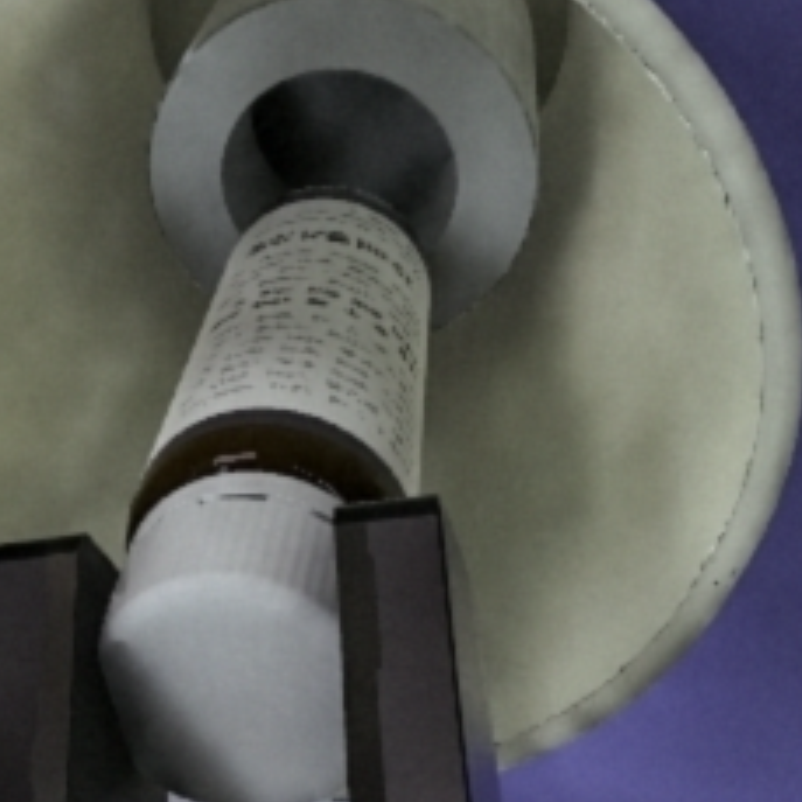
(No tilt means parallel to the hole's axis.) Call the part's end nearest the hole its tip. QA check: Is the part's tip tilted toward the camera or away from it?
The tip is tilted 5° away from the camera.

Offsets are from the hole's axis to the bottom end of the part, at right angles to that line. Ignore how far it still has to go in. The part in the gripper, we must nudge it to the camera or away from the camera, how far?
To the camera, 11 mm.
